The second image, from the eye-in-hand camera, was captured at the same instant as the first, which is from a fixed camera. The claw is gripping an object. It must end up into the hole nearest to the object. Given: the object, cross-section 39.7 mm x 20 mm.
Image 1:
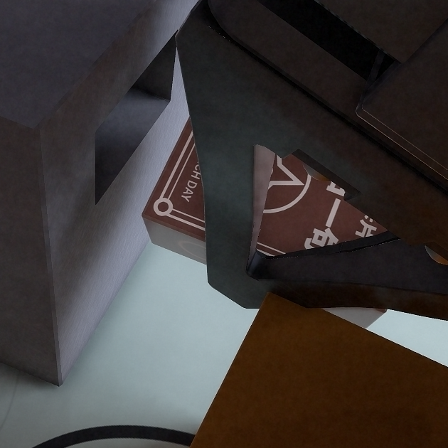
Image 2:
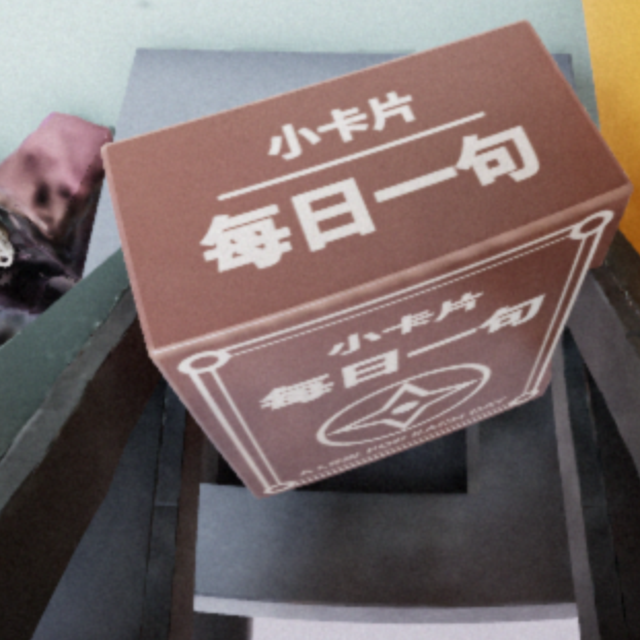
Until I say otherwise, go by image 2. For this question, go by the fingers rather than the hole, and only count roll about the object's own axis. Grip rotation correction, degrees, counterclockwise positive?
-20°
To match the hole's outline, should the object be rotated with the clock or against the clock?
with
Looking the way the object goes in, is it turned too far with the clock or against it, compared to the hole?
Against it
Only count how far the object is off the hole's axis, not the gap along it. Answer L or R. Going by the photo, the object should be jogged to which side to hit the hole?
L
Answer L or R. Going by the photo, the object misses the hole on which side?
R
